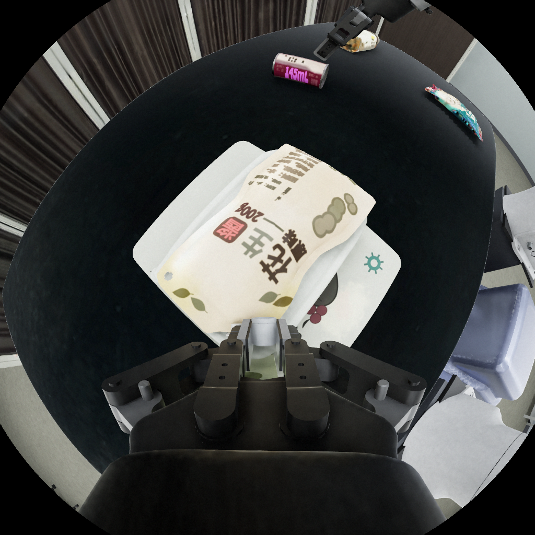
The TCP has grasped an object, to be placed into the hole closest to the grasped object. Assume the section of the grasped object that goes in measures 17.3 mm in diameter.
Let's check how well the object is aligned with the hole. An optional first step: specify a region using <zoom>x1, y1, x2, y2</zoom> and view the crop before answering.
<zoom>220, 290, 320, 390</zoom>
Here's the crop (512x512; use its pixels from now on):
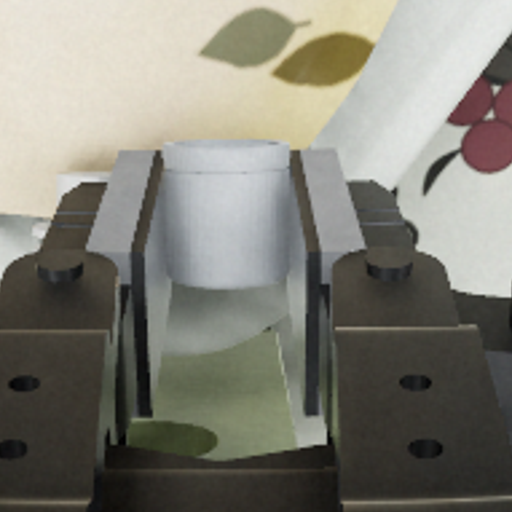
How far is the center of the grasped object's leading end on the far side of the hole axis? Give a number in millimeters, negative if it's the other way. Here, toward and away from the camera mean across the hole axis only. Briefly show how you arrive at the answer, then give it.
Leading end at x=227, y=278, hole at x=152, y=440
Gap along the axis ≈ 22.7 mm
Pushed straight in, it lands at x=230, y=432
Its miss has a component of 7.3 px further from the camera
Scale that way ≈ 2.24 px/mm
Offset = 7.3 / 2.24 = 3.3 mm
Answer: 3.3
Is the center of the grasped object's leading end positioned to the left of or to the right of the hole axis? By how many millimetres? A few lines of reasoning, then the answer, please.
Leading end at x=227, y=278, hole at x=152, y=440
Gap along the axis ≈ 22.7 mm
Pushed straight in, it lands at x=230, y=432
Its miss has a component of 77.7 px to the right
Scale that way ≈ 7.27 px/mm
Offset = 77.7 / 7.27 = 10.7 mm
Answer: right, 10.7 mm
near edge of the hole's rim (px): x=150, y=462
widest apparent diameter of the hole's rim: 133 px
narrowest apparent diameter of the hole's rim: 42 px
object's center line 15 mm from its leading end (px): x=226, y=171
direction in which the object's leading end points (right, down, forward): [0.01, 0.99, -0.16]
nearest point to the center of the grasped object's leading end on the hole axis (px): x=149, y=283
